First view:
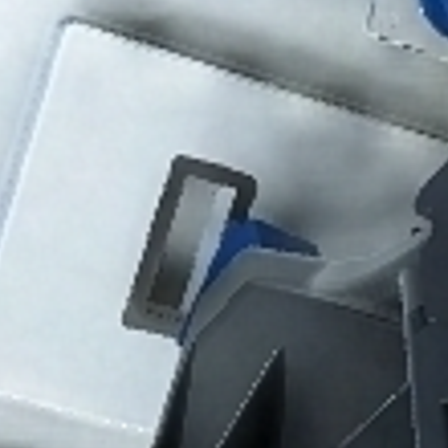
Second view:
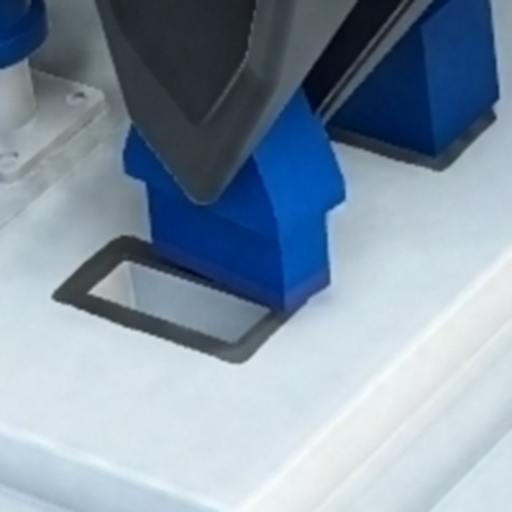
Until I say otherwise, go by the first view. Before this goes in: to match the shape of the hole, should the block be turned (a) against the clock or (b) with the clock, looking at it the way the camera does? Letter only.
a

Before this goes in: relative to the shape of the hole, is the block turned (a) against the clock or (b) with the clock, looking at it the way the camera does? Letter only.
b

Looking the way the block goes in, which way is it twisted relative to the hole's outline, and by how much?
Clockwise, 7°

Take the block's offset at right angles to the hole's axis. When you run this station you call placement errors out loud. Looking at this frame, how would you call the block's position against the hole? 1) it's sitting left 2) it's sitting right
2

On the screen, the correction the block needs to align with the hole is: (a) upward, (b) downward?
(a) upward

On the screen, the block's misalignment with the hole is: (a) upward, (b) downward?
(b) downward

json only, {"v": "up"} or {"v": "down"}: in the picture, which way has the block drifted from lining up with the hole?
{"v": "down"}

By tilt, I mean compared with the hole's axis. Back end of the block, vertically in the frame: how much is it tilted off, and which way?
2°, down

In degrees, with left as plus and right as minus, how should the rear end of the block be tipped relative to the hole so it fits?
+4°

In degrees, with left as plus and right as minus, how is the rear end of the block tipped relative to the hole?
-4°
